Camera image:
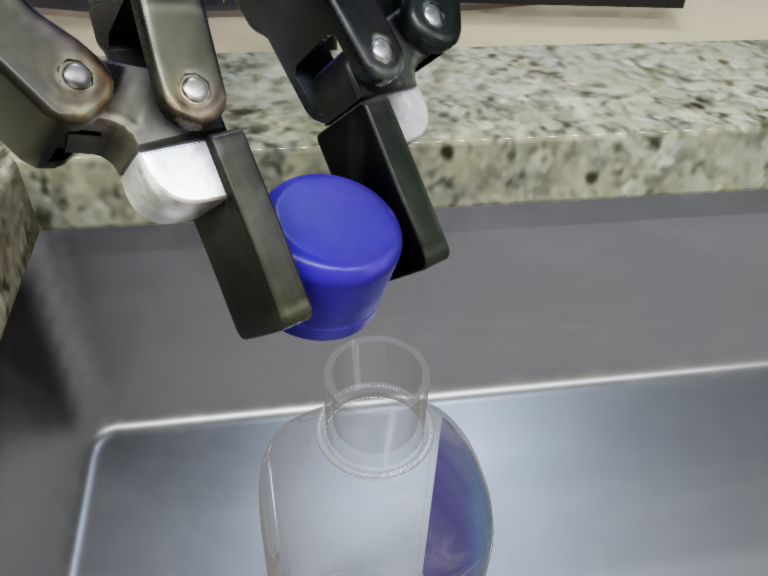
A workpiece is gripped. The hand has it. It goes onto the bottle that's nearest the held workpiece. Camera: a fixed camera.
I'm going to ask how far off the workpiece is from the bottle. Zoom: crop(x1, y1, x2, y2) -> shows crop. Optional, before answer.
crop(70, 170, 440, 540)
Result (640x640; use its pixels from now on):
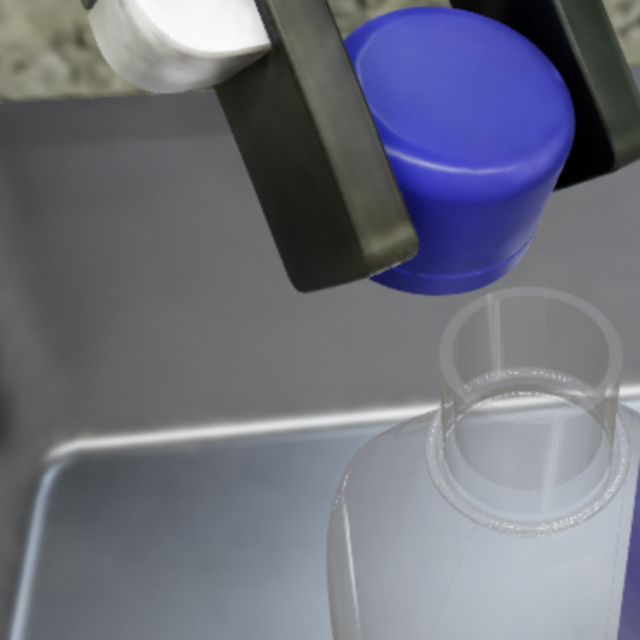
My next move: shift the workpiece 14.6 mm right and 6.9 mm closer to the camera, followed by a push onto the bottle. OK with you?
No. Swing the workpiece's tail end 12 degrees left and 9 degrees farther from the camera, pivoting on its lower end. Then make that move, and slide it straight on.
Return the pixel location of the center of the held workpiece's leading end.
[422, 201]
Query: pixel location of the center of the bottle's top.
[531, 351]
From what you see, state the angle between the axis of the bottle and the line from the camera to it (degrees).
42
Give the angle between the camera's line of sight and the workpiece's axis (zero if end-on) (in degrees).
40
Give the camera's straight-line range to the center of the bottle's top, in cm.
16.8 cm
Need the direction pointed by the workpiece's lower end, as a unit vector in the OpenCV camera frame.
[-0.26, 0.62, 0.74]
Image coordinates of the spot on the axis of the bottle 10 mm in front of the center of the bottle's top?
[533, 300]
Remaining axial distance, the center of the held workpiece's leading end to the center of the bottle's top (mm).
21.2 mm
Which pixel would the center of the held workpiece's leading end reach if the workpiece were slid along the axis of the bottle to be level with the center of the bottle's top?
[426, 315]
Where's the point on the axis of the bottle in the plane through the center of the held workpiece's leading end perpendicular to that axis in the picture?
[536, 238]
